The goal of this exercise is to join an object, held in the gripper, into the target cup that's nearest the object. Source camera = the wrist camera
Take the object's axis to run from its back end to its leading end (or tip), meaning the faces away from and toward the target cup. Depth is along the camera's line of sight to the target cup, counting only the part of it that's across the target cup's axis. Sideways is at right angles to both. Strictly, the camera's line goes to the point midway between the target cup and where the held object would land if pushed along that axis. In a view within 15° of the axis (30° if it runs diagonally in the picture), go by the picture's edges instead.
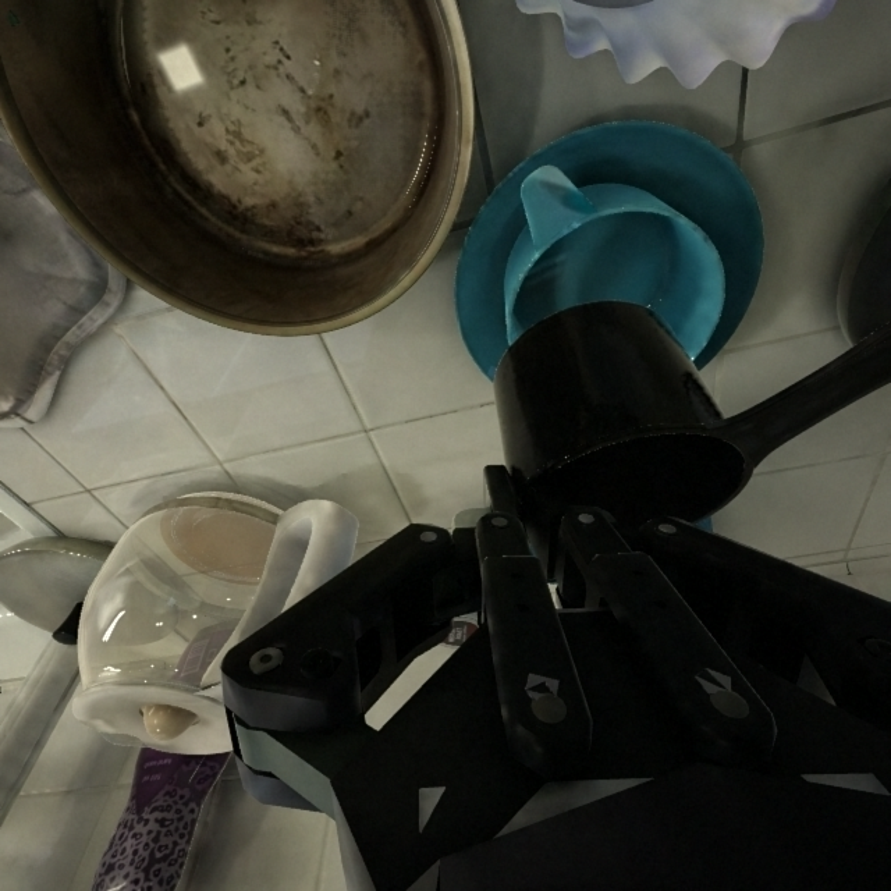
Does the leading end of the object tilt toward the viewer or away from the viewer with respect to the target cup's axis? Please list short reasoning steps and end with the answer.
Leading end at (580, 369)
50 mm back along its center line: (617, 475)
If it were straight, that would be at (610, 453)
The difference has a component of 25.9 px away from the viewer
At about 2.15 px/mm, that's 25.9 / 2.15 = 12.0 mm
Its back end leans asin(12.0 / 50) = 14° that way, so its leading end points toward the viewer
Answer: Toward
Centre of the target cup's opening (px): (613, 319)
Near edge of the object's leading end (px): (550, 311)
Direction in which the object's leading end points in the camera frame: [-0.10, -0.80, 0.59]
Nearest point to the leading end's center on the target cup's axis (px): (635, 362)
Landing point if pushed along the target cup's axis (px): (564, 325)
